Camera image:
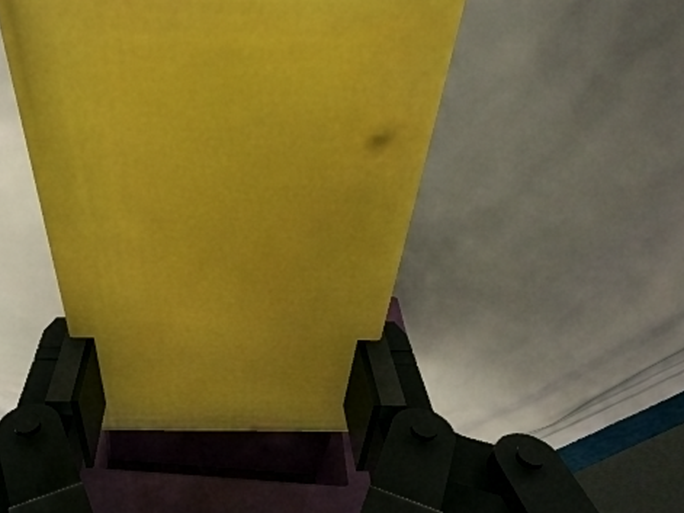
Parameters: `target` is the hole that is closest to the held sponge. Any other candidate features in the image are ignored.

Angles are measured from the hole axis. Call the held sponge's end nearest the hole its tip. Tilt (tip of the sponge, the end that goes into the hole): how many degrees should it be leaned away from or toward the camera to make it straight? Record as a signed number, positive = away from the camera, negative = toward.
4°
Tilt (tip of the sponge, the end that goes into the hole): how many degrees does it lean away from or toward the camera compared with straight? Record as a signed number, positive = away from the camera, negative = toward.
-4°
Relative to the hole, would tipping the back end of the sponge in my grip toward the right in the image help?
Yes
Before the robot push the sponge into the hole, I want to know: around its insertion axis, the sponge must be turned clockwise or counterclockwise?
Clockwise
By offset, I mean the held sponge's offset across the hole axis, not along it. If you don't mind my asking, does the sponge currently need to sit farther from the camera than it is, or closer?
closer
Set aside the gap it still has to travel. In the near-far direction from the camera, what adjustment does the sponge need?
Move it nearer the camera.
